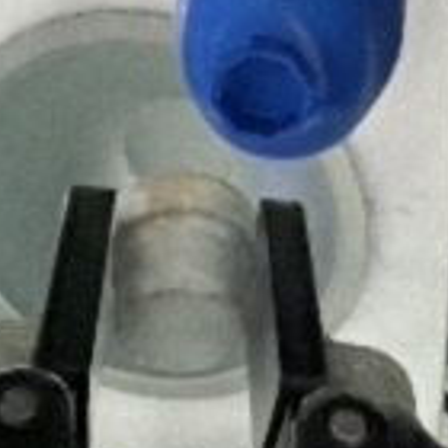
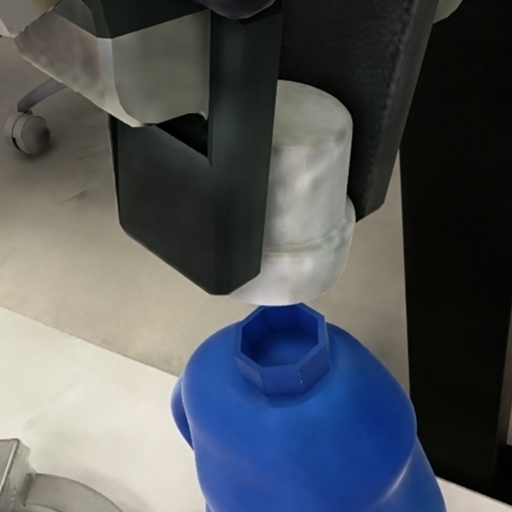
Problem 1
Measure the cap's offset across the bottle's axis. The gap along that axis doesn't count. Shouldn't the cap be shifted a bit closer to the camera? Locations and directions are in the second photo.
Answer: No
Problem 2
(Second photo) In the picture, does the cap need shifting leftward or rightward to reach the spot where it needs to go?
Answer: It needs shifting leftward.
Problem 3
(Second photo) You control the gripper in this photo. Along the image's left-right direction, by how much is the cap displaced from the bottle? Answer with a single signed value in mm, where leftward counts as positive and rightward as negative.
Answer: -1 mm
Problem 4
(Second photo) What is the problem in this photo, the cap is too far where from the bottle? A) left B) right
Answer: B
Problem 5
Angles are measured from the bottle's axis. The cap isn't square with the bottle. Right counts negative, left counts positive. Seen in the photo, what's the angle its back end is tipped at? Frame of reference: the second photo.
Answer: -15°
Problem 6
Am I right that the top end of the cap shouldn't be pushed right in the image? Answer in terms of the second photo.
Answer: Yes
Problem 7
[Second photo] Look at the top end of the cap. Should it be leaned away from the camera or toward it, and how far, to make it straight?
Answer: Toward the camera, 2 degrees
